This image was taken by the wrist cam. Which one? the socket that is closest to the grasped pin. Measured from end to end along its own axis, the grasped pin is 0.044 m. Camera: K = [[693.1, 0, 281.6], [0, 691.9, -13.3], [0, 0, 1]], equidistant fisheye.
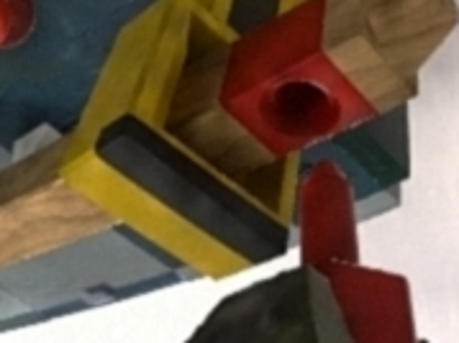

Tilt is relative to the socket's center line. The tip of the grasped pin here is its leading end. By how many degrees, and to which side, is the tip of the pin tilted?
6° to the left

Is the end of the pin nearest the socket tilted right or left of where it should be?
left

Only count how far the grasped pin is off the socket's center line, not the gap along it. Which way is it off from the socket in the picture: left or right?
Right

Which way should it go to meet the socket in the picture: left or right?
Left

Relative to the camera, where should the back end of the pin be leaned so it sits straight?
Away from the camera

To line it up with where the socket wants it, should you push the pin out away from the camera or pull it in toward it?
Push out
